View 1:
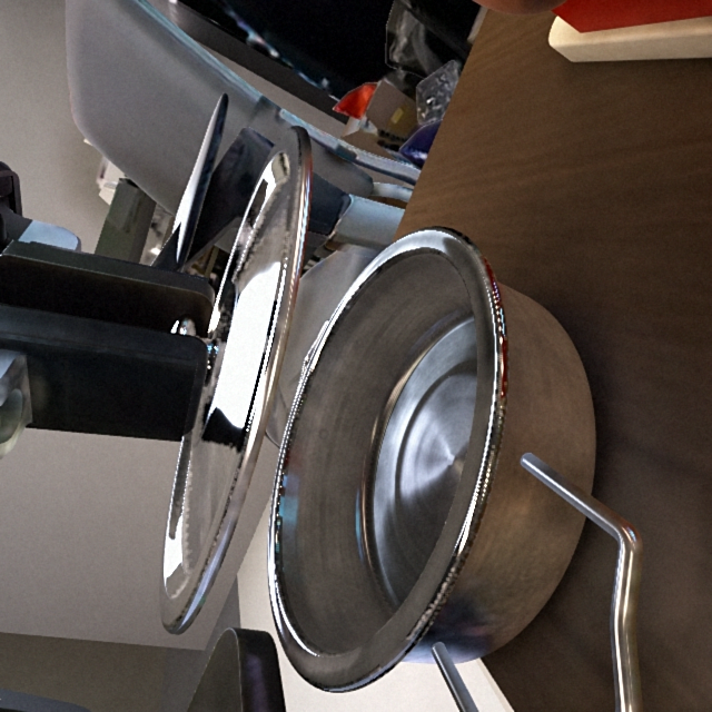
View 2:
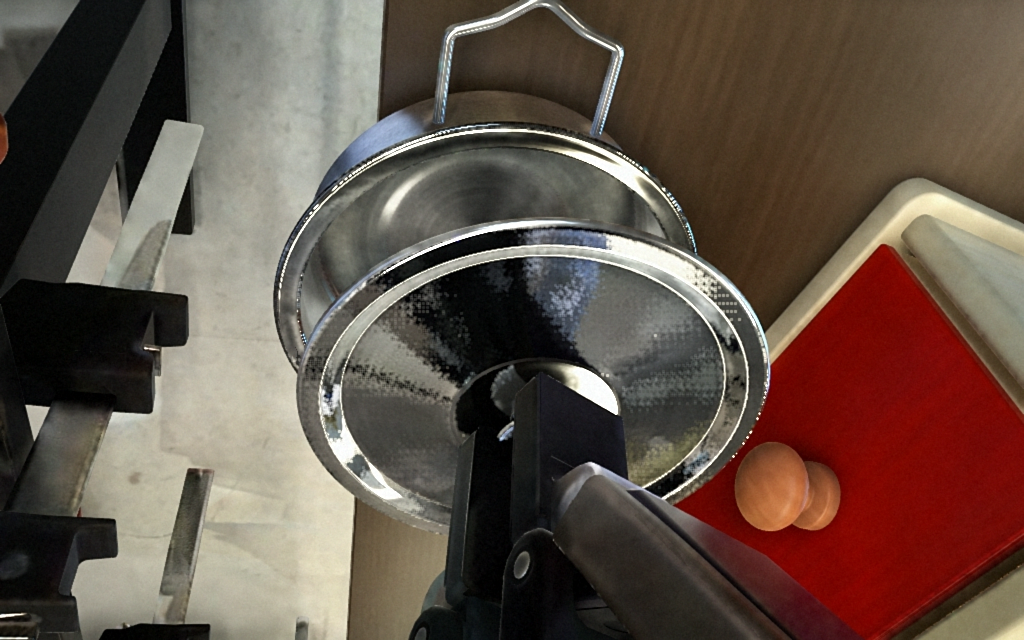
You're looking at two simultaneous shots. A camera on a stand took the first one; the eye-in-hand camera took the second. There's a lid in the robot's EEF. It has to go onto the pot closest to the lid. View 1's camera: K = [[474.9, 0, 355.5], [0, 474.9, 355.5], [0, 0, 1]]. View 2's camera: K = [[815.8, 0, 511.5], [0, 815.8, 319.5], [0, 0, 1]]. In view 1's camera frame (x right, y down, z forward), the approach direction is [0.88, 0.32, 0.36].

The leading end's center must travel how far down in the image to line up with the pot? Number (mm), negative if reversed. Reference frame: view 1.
5.6
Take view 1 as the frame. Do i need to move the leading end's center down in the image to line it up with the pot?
Yes
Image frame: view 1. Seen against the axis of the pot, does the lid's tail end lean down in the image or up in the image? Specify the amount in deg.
Down, 4.7 deg
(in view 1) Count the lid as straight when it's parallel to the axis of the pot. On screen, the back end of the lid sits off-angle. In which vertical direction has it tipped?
Down
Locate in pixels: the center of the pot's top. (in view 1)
[347, 429]
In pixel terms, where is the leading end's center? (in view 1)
[231, 367]
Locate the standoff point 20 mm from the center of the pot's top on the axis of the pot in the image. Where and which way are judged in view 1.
[266, 405]
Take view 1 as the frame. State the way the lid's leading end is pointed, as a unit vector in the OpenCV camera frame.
[0.90, 0.24, 0.37]
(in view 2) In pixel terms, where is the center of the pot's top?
[491, 315]
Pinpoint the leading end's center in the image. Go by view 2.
[533, 404]
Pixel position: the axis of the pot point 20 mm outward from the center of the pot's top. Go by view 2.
[502, 376]
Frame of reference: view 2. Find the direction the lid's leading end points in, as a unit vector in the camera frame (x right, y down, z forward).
[-0.05, -0.67, 0.74]
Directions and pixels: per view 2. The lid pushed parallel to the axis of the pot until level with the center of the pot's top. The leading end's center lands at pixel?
[515, 312]
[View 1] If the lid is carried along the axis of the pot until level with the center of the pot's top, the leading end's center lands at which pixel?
[354, 406]
